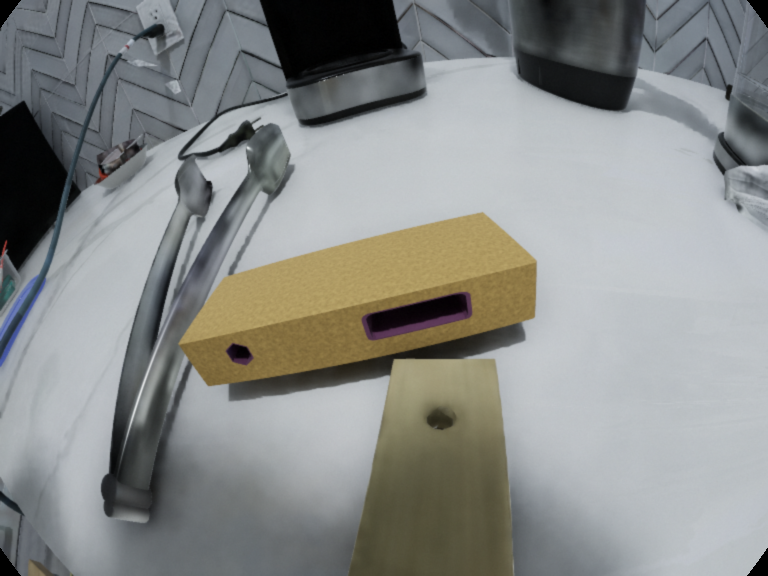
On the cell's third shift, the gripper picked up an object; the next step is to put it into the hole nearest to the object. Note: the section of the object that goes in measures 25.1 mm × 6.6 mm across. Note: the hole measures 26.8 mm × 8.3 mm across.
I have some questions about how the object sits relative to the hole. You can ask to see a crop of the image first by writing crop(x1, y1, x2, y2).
crop(260, 186, 650, 576)
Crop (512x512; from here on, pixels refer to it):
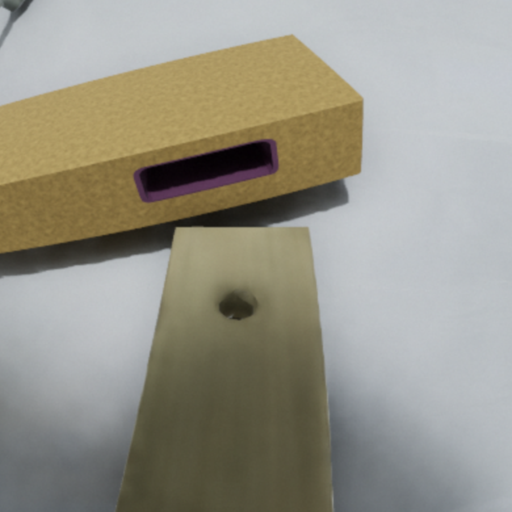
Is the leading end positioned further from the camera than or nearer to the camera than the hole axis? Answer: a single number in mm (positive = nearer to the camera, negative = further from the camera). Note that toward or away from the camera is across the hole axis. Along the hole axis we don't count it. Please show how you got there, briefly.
Leading end at (242, 237), hole at (207, 171)
Gap along the axis ≈ 12.5 mm
Pushed straight in, it lands at (230, 196)
Its miss has a component of 30.1 px further from the camera
Scale that way ≈ 3.81 px/mm
Offset = 30.1 / 3.81 = 7.9 mm
=> -7.9
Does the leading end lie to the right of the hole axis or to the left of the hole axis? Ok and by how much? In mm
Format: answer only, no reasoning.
right, 3.0 mm
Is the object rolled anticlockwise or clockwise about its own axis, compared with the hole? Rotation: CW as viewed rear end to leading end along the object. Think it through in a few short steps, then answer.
Across its leading end, its midline runs from (176, 235) to (308, 237)
Matched to the hole, that would run from (178, 243) to (308, 228)
So it's rolled about 9° clockwise
=> clockwise
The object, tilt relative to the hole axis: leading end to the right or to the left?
right
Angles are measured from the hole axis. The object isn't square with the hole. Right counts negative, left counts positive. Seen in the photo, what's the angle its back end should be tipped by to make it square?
-10°
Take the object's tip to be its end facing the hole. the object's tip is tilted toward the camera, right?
no
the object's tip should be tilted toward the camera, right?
yes
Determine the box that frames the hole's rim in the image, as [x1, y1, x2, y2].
[137, 138, 273, 201]
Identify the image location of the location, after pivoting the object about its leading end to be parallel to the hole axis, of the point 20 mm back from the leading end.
(268, 324)
